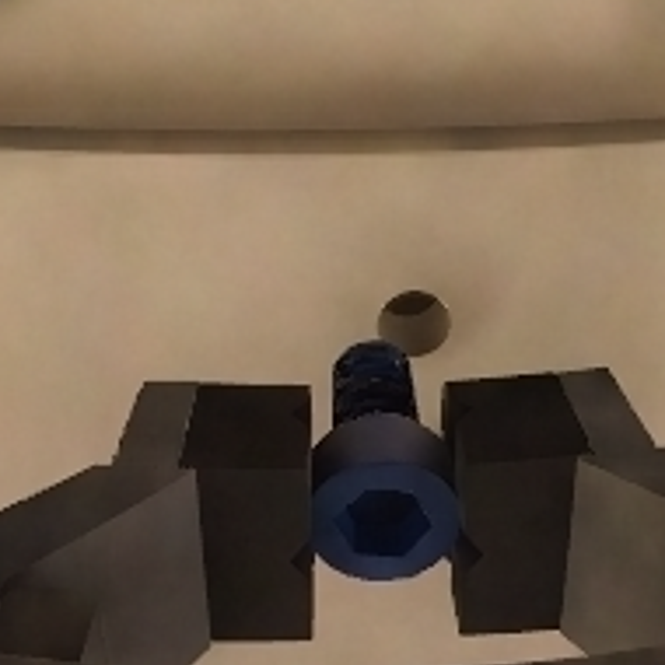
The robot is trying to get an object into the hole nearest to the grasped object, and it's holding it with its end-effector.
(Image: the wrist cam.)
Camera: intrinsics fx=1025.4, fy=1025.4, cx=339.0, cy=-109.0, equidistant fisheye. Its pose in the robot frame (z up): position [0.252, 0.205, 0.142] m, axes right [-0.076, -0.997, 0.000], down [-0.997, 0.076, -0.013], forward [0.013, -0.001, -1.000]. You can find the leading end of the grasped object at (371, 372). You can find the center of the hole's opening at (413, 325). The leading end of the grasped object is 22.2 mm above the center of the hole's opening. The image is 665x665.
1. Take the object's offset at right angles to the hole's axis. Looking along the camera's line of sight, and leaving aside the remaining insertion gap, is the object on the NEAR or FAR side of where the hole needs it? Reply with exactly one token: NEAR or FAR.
NEAR
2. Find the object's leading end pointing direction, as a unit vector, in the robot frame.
[0.01, 0.00, -1.00]
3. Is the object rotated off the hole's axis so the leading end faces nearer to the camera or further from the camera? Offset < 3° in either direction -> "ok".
ok
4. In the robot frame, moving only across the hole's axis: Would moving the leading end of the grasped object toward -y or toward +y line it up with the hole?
-y
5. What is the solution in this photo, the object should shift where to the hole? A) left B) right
B
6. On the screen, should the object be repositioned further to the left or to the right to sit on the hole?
It should be repositioned further to the right.
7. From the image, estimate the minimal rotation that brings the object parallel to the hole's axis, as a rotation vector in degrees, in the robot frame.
[0, 1, 0]
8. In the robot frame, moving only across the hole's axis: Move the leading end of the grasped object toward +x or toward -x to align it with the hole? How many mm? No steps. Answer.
-x, 4.6 mm
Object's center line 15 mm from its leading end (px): (376, 444)
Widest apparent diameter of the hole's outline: 72 px
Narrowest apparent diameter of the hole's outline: 64 px
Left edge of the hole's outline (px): (377, 329)
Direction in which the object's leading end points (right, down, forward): [0.00, 0.00, 1.00]
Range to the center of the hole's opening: 13.3 cm
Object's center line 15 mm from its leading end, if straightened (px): (376, 442)
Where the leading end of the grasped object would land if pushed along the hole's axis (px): (366, 295)
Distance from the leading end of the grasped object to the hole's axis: 7.3 mm
